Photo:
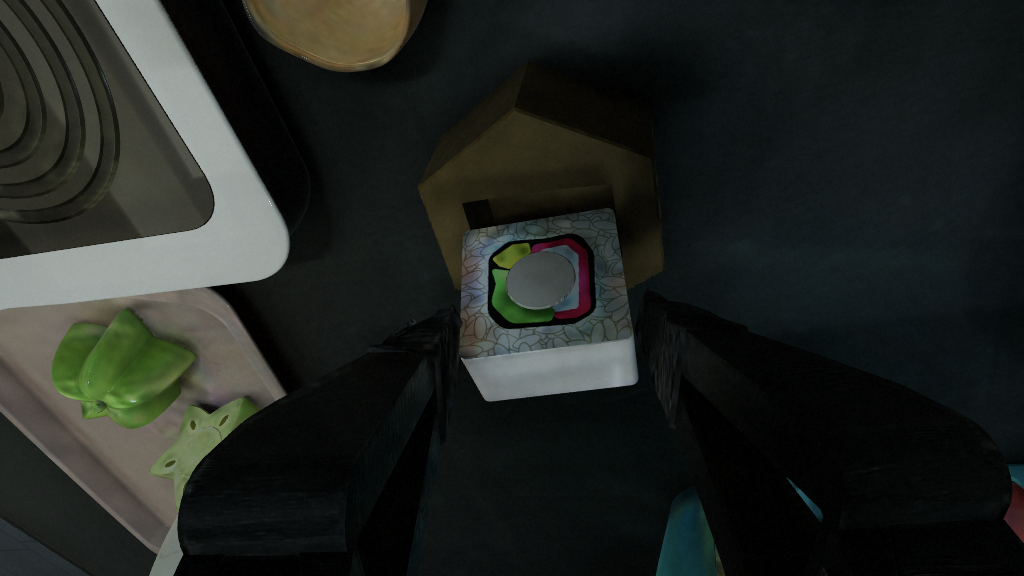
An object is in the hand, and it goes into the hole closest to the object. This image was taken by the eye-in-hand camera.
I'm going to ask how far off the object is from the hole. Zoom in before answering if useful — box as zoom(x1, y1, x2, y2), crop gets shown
zoom(410, 150, 700, 440)
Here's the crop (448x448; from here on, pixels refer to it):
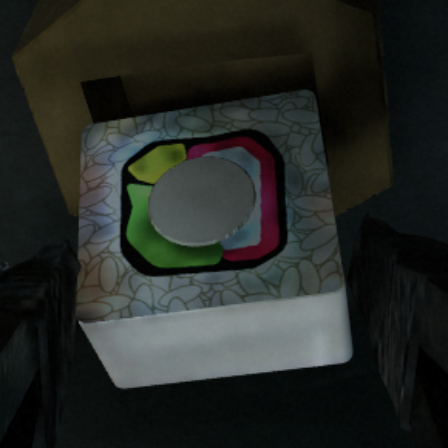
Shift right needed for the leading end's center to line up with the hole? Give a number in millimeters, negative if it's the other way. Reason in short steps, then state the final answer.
Leading end at (207, 148), hole at (205, 124)
Gap along the axis ≈ 6.4 mm
Pushed straight in, it lands at (211, 125)
Its miss has a component of 5.4 px right
Scale that way ≈ 5.9 px/mm
Offset = 5.4 / 5.9 = 0.9 mm
Answer: -0.9
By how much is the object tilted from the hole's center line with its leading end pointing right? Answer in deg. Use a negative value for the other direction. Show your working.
Leading end at (207, 148)
30 mm back along its center line: (217, 306)
If it were straight, that would be at (186, 275)
The difference has a component of 36.9 px right
At about 6.95 px/mm, that's 36.9 / 6.95 = 5.3 mm
Its tail end leans asin(5.3 / 30) = 10° that way, so its leading end points left
Answer: -10
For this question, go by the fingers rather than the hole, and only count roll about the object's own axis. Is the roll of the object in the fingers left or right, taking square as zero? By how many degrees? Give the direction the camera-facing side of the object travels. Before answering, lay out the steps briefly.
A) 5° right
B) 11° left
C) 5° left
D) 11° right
Across its leading end, its midline runs from (98, 165) to (319, 131)
Square in the fingers, that would run from (95, 151) to (319, 145)
So it's rolled about 11° left
Answer: B
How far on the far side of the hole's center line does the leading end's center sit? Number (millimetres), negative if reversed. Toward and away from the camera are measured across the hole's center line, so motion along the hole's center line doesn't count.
0.1
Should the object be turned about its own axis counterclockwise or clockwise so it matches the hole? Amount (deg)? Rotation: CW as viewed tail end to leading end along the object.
2° counterclockwise
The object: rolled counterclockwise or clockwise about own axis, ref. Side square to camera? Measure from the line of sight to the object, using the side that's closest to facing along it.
Counterclockwise
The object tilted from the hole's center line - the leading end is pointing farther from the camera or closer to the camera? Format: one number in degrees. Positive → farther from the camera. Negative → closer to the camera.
-12
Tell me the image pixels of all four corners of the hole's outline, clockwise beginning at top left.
(79, 80), (311, 50), (328, 167), (114, 188)
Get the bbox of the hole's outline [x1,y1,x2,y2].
[79, 50, 328, 188]
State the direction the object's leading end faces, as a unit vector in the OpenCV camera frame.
[-0.02, -0.81, 0.59]
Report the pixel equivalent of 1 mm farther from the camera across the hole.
4.8
